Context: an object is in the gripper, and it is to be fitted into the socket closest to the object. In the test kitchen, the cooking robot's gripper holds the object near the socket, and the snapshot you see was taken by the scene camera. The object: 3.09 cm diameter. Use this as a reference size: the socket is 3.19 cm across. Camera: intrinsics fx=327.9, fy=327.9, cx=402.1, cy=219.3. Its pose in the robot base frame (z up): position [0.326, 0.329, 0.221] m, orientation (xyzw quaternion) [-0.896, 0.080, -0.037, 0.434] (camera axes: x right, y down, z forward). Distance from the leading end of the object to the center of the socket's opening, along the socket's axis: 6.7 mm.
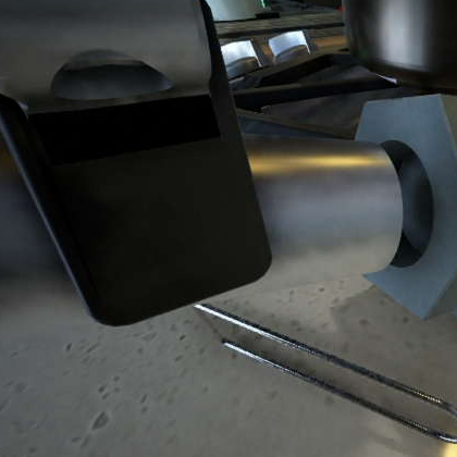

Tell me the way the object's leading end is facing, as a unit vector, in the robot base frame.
[0.90, 0.33, -0.29]
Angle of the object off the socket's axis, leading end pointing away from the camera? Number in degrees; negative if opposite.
-2
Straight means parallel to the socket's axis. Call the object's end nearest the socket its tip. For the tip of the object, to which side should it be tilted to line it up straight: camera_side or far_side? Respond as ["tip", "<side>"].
["tip", "far_side"]
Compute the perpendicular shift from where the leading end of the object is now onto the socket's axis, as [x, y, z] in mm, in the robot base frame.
[0.2, -0.3, 0.1]
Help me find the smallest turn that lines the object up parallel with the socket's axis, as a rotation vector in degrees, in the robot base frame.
[1, -1, 3]
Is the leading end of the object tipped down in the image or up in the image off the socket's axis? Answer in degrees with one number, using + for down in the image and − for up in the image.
2
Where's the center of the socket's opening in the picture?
[391, 205]
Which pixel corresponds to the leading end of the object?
[367, 207]
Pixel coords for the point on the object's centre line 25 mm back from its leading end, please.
[255, 214]
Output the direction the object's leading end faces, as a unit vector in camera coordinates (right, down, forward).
[0.83, -0.08, 0.55]
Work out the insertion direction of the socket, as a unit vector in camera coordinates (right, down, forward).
[0.81, -0.12, 0.58]
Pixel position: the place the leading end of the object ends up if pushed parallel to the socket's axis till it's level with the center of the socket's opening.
[390, 204]
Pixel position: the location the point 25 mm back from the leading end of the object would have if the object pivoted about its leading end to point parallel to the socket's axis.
[257, 219]
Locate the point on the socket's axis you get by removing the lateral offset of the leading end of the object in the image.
[368, 207]
